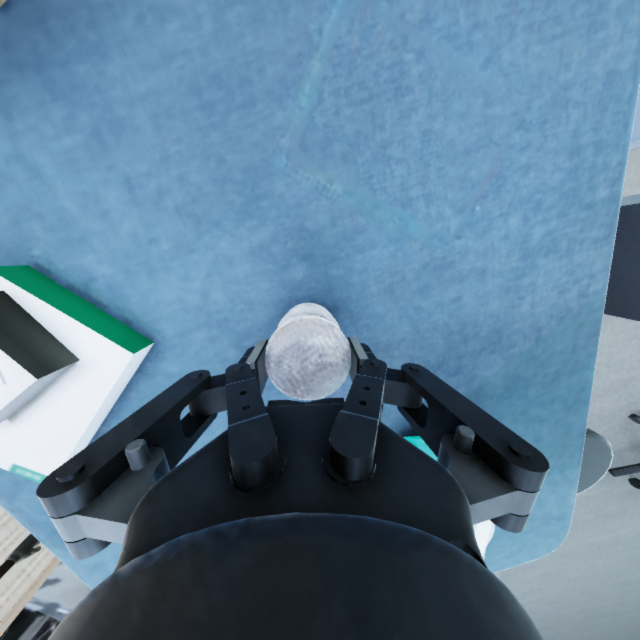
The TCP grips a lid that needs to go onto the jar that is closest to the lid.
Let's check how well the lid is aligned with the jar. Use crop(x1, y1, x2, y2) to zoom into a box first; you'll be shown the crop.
crop(240, 260, 390, 410)
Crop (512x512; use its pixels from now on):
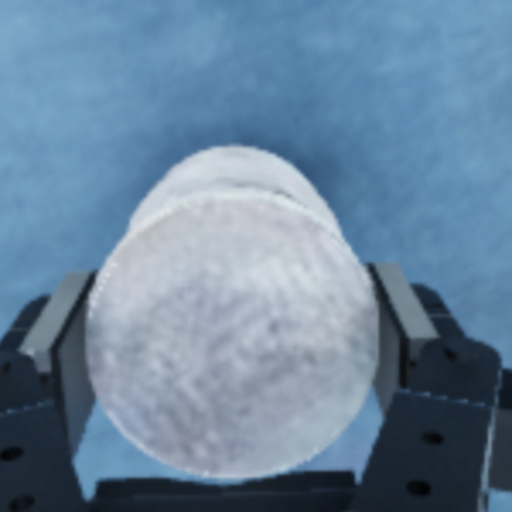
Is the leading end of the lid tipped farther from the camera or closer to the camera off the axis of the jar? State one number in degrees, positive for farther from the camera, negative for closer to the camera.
8
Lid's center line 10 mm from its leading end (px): (233, 340)
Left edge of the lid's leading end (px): (94, 321)
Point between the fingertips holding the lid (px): (235, 314)
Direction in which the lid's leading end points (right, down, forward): [-0.04, -0.17, 0.98]
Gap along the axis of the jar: 21 mm
